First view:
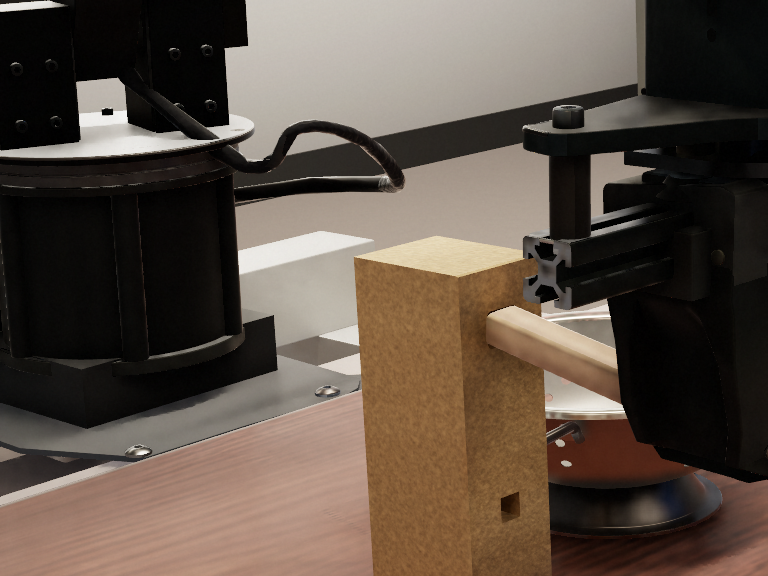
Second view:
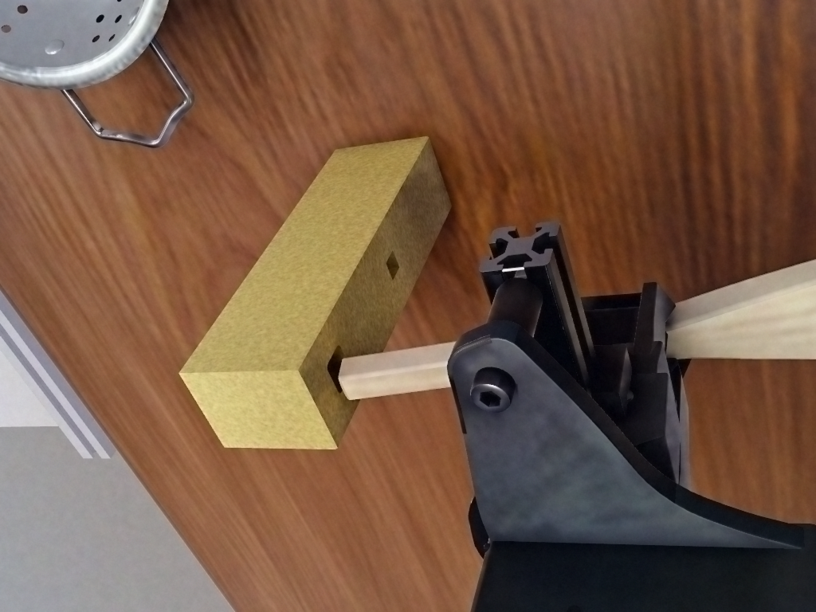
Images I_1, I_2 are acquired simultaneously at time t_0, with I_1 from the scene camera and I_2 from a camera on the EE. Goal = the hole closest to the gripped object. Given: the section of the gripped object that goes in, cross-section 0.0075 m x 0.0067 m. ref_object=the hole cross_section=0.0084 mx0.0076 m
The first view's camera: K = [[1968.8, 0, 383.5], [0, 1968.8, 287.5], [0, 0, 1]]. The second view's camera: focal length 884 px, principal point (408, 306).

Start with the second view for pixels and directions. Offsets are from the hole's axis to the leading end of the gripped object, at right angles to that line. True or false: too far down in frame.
True
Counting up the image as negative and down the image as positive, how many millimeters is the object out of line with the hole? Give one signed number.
+2 mm
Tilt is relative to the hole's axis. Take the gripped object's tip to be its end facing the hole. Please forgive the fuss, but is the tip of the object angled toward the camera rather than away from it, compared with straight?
Yes
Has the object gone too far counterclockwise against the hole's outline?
Yes
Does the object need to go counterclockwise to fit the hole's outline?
No
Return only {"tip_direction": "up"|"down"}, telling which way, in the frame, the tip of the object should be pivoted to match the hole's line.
{"tip_direction": "up"}
